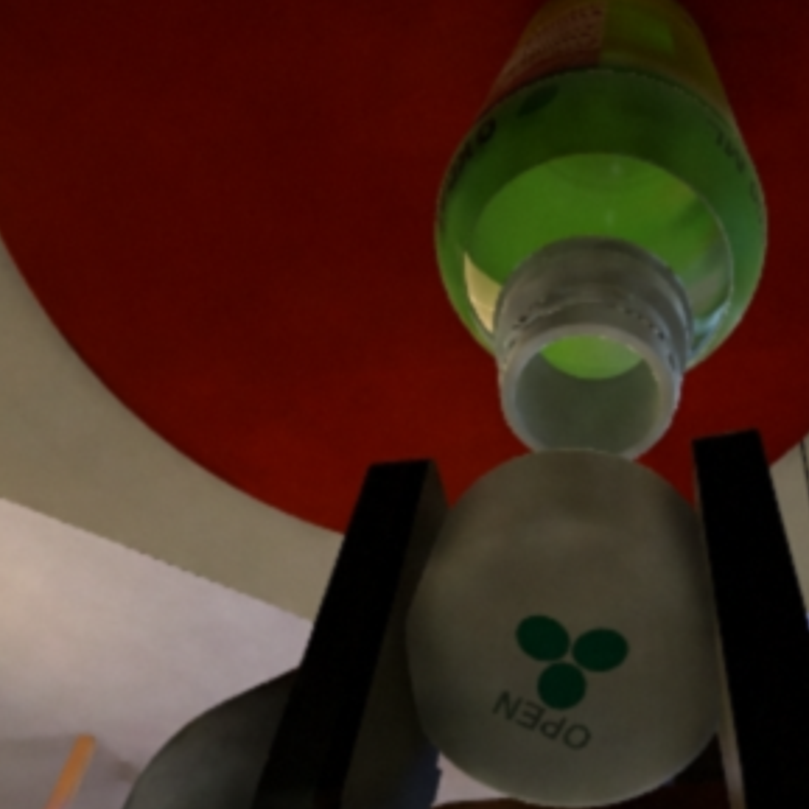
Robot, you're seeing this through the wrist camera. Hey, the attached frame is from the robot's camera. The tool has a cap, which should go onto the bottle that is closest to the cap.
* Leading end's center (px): [573, 572]
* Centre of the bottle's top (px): [587, 400]
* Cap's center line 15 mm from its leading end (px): [566, 661]
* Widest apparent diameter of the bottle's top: 176 px
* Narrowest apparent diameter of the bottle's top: 144 px
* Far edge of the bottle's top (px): [582, 469]
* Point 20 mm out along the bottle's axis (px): [580, 492]
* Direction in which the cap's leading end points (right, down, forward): [0.05, -0.27, 0.96]

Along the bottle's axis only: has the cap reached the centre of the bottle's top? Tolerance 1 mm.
No
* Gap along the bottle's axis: 32.9 mm
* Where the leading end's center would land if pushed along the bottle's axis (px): [586, 401]
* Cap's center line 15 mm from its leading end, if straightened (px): [564, 692]

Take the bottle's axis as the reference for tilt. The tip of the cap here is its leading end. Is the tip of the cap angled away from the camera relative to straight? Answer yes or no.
yes

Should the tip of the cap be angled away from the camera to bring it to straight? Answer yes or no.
no

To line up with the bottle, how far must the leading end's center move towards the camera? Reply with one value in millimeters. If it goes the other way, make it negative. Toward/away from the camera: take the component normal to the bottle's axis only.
0.3
